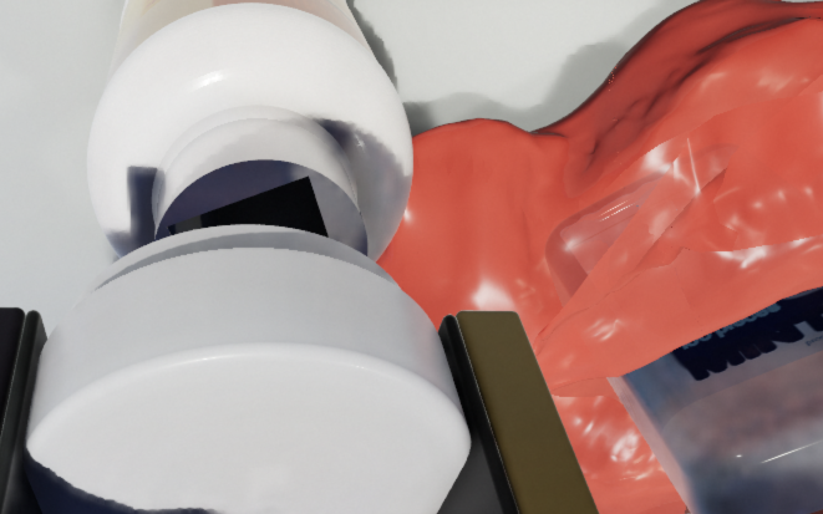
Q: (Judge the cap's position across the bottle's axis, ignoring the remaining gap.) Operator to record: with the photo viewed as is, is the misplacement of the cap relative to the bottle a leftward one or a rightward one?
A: Leftward
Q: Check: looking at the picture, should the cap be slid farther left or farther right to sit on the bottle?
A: Farther right
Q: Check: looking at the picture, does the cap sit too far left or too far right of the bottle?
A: Too far left
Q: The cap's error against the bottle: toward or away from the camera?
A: Toward
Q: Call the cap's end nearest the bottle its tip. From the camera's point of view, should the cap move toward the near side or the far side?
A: Toward the far side.
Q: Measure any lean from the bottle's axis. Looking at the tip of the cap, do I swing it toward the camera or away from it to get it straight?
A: Away
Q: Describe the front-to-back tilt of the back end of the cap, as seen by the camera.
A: Leaning away from the camera
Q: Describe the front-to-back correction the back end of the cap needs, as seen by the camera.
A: Leaning toward the camera
